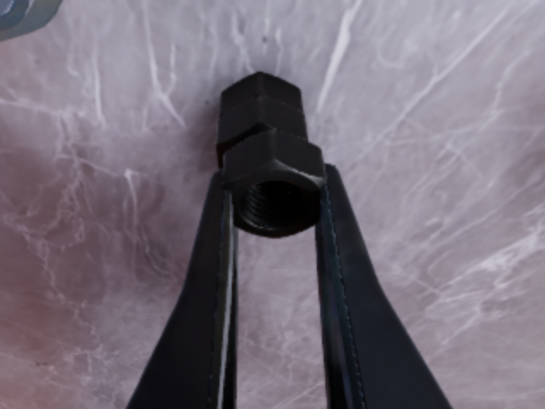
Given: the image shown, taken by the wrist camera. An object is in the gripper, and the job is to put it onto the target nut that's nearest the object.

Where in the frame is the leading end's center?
[273, 168]

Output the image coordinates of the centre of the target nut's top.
[263, 165]

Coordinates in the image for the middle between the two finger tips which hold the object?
[273, 176]

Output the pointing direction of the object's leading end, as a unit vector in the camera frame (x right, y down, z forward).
[0.00, -0.68, 0.74]

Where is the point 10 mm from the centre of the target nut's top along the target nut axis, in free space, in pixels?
[264, 193]

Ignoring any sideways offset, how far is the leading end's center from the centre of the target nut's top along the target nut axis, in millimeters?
4 mm

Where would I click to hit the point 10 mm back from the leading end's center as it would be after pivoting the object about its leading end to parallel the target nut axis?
[275, 197]

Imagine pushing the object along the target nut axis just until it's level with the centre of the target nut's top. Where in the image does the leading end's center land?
[273, 158]

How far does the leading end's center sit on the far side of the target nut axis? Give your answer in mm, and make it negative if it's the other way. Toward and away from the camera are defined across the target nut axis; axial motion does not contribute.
-2

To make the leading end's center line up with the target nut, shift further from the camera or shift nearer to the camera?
further

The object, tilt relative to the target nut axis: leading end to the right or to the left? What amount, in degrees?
0 degrees
